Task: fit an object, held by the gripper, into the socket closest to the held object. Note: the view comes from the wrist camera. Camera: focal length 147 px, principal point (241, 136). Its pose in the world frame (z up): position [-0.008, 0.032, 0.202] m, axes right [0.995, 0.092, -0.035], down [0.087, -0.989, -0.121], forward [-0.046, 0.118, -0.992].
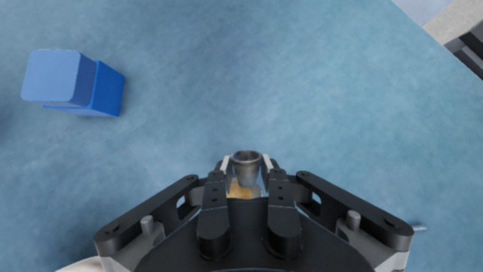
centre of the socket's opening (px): (236, 193)
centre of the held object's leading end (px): (247, 183)
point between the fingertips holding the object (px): (246, 165)
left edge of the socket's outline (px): (222, 194)
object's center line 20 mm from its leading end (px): (246, 165)
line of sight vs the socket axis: 46°
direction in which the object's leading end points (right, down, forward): [0.05, 0.96, 0.27]
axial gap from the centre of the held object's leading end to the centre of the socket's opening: 2.5 mm
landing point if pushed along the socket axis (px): (247, 185)
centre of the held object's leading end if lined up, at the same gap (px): (236, 191)
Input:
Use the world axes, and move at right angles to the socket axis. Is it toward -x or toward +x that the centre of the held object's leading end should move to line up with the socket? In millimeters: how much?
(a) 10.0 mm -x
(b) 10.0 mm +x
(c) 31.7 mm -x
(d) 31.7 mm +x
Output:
a
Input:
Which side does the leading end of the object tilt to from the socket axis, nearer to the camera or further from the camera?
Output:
nearer
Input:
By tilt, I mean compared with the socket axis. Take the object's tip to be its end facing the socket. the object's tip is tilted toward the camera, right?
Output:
yes
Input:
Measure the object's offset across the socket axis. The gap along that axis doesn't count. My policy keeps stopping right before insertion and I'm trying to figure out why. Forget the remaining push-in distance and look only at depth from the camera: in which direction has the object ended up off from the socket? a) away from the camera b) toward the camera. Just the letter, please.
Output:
a
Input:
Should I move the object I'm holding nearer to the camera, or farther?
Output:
I should move it nearer.
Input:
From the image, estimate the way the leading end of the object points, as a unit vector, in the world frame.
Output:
[0.12, -0.92, -0.38]
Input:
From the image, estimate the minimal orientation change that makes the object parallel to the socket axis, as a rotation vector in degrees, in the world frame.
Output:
[8, 1, 1]
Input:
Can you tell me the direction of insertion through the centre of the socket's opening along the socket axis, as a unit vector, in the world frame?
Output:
[0.12, -0.86, -0.50]
